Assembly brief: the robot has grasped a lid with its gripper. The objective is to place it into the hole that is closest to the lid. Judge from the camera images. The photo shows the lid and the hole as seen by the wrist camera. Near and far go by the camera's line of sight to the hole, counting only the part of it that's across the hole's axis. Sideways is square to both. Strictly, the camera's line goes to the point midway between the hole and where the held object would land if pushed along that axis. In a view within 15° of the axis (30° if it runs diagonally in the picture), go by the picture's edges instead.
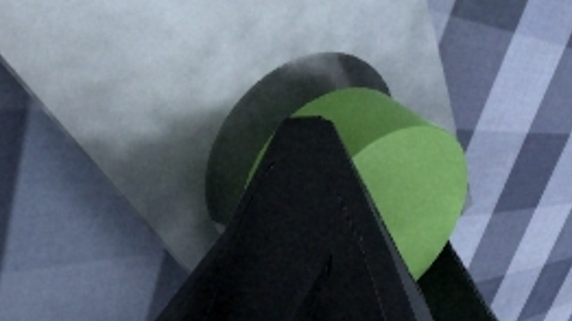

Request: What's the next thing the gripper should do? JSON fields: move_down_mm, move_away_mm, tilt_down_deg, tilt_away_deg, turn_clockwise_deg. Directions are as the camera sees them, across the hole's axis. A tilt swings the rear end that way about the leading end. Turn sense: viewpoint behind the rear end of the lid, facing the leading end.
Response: {"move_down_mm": -0.7, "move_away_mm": -7.4, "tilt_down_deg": -1, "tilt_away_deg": 0, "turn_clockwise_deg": 0}
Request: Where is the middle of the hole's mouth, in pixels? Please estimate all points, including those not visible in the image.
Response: [310, 159]
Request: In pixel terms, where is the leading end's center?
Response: [333, 181]
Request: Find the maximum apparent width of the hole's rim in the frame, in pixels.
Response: 226 px
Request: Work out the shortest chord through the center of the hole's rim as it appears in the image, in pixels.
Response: 161 px
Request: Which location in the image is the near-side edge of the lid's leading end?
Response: [271, 133]
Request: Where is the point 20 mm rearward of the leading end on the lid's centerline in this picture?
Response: [384, 224]
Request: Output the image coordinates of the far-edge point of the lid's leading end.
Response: [380, 218]
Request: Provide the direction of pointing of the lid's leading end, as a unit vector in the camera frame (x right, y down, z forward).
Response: [-0.62, -0.44, 0.65]
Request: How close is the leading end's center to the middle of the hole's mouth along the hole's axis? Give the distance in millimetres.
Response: 3.7 mm
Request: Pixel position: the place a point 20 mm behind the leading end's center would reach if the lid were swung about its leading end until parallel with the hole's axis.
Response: [385, 223]
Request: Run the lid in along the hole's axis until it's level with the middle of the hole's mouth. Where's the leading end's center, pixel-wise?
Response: [324, 175]
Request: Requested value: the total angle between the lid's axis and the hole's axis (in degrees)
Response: 1.1°
